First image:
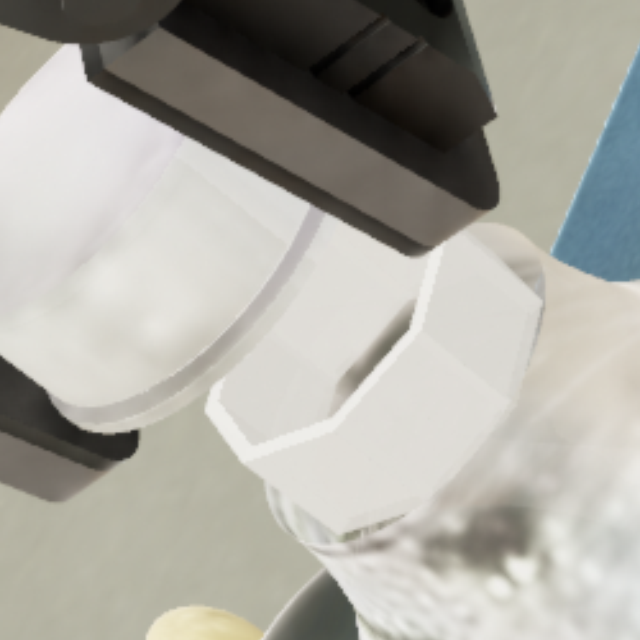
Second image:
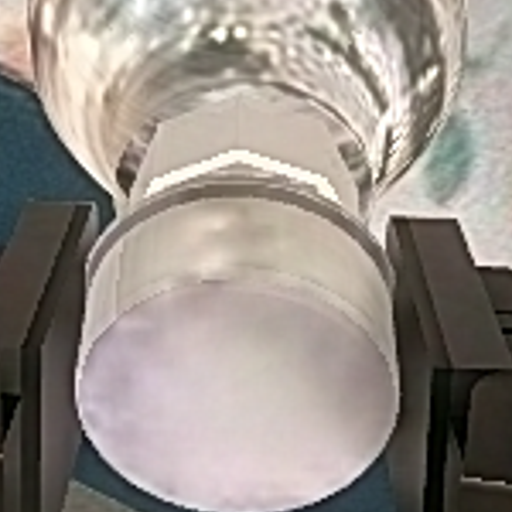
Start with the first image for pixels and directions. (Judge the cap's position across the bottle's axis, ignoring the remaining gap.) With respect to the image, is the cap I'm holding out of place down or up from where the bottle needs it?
down

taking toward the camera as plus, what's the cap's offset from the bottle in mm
+3.4 mm

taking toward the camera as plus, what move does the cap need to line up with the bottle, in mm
-3.4 mm
